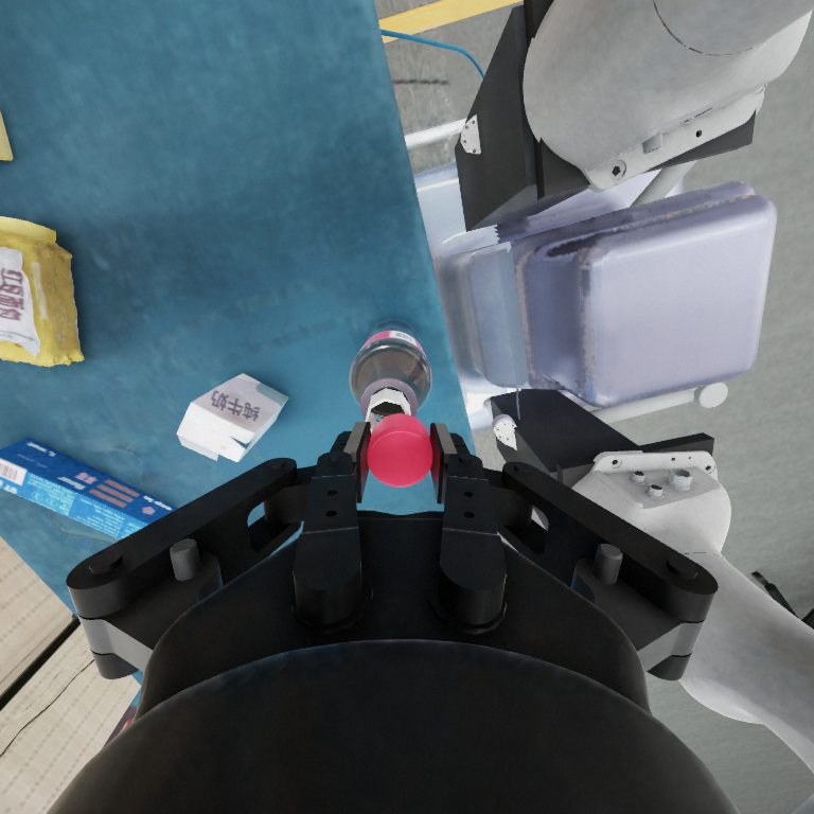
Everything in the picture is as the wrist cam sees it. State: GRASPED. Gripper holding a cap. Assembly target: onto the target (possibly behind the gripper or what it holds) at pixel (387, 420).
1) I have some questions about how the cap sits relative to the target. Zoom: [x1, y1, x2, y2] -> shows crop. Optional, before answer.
[340, 380, 450, 490]
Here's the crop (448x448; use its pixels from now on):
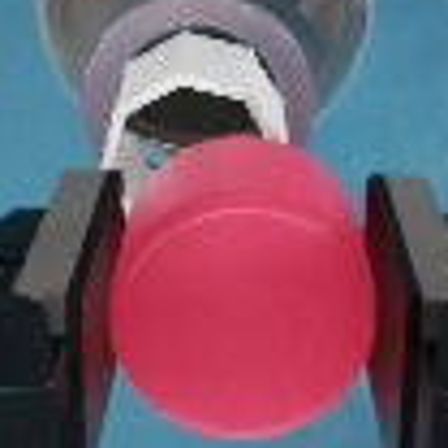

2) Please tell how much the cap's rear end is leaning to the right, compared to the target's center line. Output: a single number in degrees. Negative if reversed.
0

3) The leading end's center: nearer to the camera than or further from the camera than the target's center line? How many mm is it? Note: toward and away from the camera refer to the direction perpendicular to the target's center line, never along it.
Further, 7 mm

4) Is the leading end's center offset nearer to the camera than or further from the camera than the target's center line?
Further

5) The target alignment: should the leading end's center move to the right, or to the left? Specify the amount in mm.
Left, 7 mm

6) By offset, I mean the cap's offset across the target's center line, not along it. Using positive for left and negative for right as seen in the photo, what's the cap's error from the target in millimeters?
-7 mm

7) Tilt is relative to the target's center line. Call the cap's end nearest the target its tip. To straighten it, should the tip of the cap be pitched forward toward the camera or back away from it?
The tip should be pitched forward toward the camera.

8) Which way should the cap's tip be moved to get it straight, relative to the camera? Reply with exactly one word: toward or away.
toward

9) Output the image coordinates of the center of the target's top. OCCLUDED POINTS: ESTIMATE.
(193, 163)

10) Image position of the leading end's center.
(242, 251)

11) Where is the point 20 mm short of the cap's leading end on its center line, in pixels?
(243, 323)

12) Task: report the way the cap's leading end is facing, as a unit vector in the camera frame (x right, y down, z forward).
[-0.02, -0.29, 0.96]

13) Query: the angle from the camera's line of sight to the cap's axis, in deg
23°

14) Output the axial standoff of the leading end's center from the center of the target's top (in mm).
12 mm

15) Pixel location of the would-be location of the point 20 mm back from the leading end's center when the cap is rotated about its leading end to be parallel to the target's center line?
(243, 334)

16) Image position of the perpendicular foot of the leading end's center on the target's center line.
(190, 200)

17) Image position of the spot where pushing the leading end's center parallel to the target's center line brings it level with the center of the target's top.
(242, 211)

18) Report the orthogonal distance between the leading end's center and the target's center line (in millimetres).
9 mm
